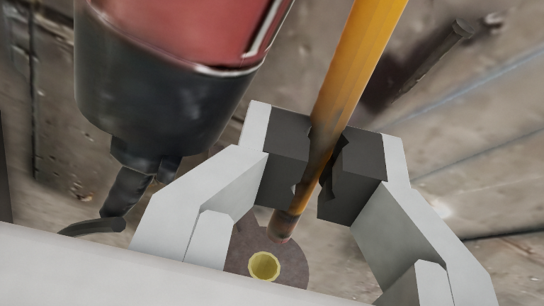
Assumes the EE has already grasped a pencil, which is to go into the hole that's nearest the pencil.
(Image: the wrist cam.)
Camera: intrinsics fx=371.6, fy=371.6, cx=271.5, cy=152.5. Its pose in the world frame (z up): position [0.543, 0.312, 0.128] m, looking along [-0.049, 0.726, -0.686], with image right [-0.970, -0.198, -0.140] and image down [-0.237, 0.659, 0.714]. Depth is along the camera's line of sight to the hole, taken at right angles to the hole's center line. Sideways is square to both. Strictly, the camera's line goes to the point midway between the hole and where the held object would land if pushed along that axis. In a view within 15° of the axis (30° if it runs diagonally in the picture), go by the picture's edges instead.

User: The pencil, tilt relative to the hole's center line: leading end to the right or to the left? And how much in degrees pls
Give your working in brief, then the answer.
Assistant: Leading end at (277, 235)
50 mm back along its center line: (324, 128)
If it were straight, that would be at (322, 127)
The difference has a component of 2.2 px to the right
At about 4.36 px/mm, that's 2.2 / 4.36 = 0.5 mm
Its rear end leans asin(0.5 / 50) = 1° that way, so its leading end points to the left
Answer: Left, 1 deg
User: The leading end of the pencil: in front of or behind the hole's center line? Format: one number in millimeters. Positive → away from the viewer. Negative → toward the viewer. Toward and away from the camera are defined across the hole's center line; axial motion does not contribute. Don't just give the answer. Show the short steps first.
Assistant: Leading end at (277, 235), hole at (264, 266)
Gap along the axis ≈ 32.1 mm
Pushed straight in, it lands at (260, 276)
Its miss has a component of 10.4 px toward the viewer
Scale that way ≈ 2.37 px/mm
Offset = 10.4 / 2.37 = 4.4 mm
Answer: -4.4
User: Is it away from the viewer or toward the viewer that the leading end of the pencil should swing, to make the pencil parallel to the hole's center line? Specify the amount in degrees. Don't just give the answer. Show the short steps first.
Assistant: If it were straight, the pencil would be seen about 32° from end-on
It's seen about 32° from end-on
Its rear end leans 32 - 32 = 0°
Answer: 0 deg
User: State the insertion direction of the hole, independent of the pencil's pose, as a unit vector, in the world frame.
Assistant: [0.00, 1.00, 0.00]
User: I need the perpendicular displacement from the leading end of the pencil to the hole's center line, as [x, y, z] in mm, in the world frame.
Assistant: [-0.9, 0.0, -4.3]
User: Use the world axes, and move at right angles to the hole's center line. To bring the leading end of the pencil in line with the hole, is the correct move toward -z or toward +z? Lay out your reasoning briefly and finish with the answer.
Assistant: Move to the right ≈ 0.0 mm, along [-0.98, 0.00, 0.21]
Move away from the viewer ≈ 4.4 mm, along [-0.21, 0.00, -0.98]
z: 0.0 × 0.21 + 4.4 × -0.98 = -4.3 mm
Answer: -z
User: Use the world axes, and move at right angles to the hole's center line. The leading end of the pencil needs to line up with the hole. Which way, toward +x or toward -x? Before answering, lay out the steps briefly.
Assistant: Move to the right ≈ 0.0 mm, along [-0.98, 0.00, 0.21]
Move away from the viewer ≈ 4.4 mm, along [-0.21, 0.00, -0.98]
x: 0.0 × -0.98 + 4.4 × -0.21 = -0.9 mm
Answer: -x
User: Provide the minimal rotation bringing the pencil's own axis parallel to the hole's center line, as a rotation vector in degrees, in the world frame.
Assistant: [0, 0, 1]
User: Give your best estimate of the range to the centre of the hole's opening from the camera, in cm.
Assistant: 15.5 cm
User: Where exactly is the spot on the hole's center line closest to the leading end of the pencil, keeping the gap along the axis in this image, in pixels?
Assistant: (281, 224)
